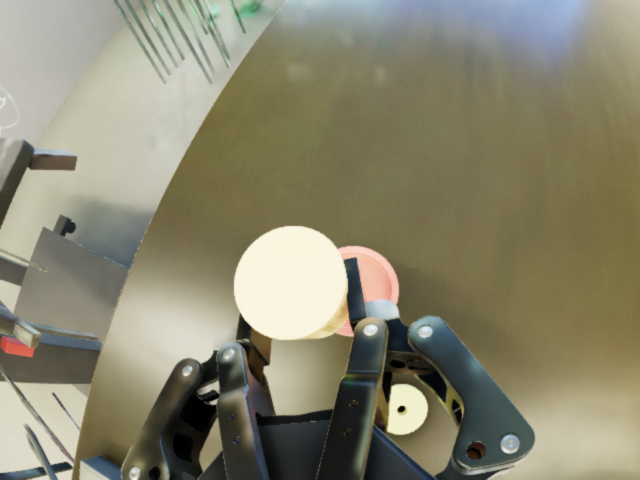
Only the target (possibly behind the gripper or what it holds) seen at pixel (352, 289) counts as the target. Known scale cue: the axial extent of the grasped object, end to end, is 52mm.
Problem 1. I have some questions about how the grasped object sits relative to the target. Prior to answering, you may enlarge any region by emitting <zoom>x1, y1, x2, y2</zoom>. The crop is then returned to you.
<zoom>230, 200, 440, 410</zoom>
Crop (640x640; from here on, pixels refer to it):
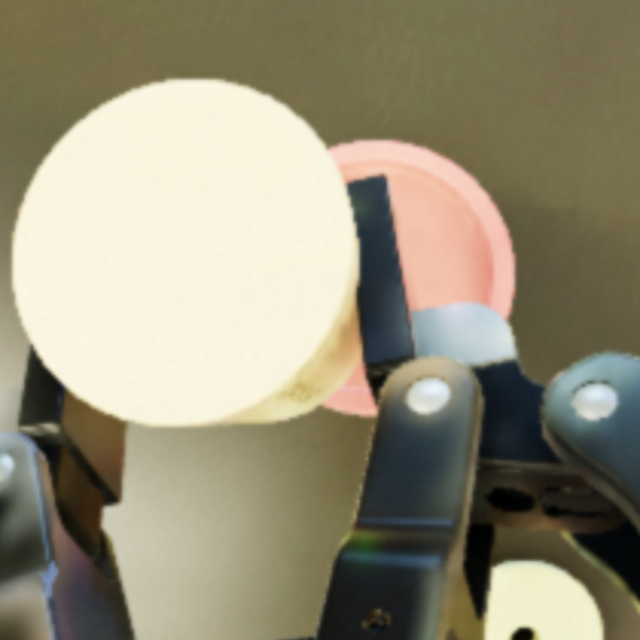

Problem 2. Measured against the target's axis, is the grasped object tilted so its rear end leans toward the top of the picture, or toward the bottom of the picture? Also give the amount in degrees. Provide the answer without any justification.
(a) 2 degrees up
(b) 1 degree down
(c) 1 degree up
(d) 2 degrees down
a

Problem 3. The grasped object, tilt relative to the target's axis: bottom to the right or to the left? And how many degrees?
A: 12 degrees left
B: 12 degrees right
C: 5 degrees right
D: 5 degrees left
C

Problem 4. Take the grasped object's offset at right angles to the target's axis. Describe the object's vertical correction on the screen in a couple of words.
Move it up

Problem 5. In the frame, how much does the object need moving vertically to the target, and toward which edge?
10.4 mm, toward the top edge

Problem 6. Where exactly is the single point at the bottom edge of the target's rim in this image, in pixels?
[376, 392]

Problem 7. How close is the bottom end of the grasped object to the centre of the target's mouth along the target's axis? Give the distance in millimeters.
Unclear when looking along the axis: about 12 to 33 mm. A look from the side would help.

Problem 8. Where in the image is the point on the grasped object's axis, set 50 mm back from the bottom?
[178, 249]

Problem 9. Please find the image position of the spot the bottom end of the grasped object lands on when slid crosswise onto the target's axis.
[370, 254]

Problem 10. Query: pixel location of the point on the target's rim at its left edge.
[256, 276]

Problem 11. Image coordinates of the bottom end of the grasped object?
[264, 316]

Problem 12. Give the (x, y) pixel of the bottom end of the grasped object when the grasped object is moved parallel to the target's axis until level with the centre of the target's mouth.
[277, 329]

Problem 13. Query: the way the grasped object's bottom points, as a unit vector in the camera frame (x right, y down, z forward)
[0.21, 0.35, 0.91]
